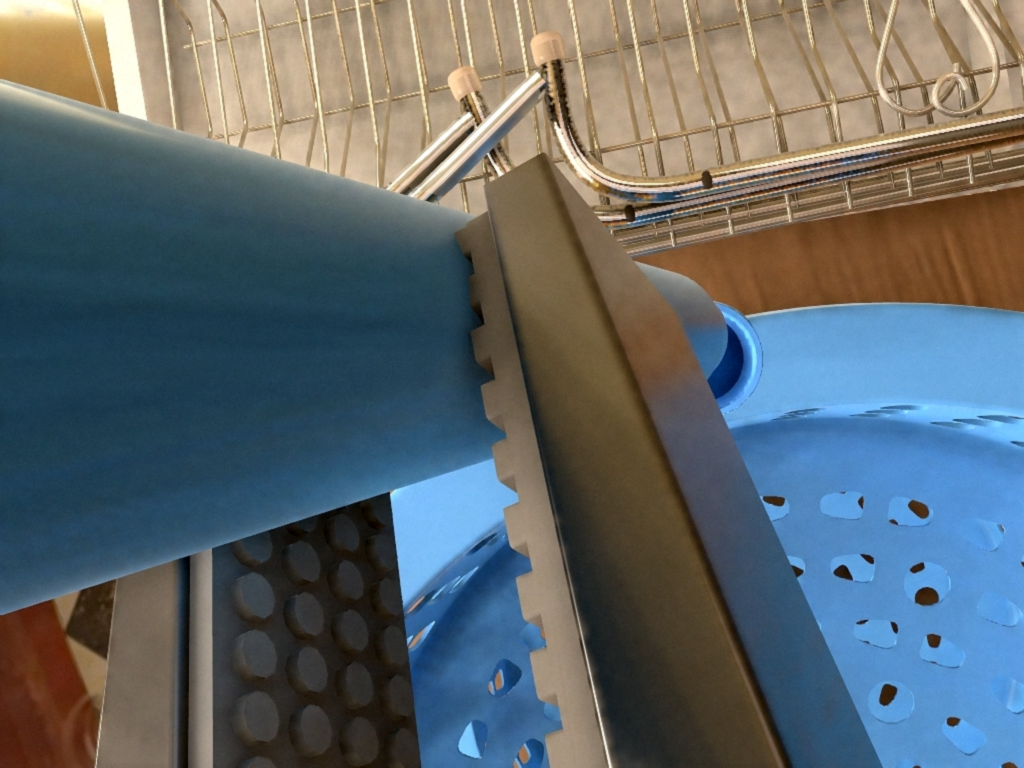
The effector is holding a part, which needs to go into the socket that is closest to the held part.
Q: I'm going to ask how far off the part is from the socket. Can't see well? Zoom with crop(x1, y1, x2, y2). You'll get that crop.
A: crop(570, 190, 870, 490)
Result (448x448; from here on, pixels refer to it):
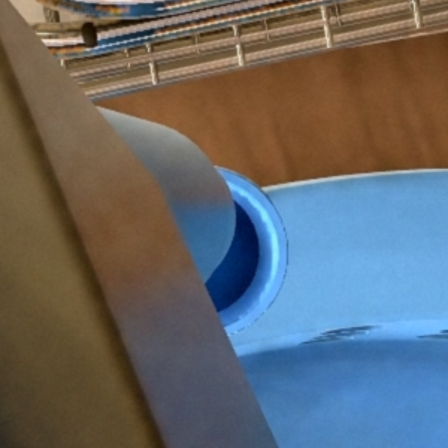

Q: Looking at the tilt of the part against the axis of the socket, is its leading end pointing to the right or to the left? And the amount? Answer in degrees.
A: Can't tell exactly from this view: somewhere between 12° left and 48° right. I'd look again from closer, or from another side.

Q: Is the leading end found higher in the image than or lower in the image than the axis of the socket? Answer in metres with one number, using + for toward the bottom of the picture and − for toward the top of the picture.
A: -0.0043

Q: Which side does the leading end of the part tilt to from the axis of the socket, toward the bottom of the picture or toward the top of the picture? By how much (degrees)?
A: Can't tell exactly from this view: probably between 8° up and 51° down. A closer look or another angle would help.
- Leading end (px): (163, 218)
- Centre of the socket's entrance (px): (199, 253)
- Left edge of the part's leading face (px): (92, 218)
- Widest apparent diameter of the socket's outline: 153 px
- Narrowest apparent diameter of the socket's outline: 150 px
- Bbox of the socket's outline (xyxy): [123, 178, 276, 328]
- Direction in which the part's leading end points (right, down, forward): [0.36, -0.05, 0.93]

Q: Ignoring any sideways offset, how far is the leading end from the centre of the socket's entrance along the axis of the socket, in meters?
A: Unclear from nearly end-on: about 0.0120 to 0.0320 m. A look from the side would settle it.
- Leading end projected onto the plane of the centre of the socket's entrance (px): (161, 220)
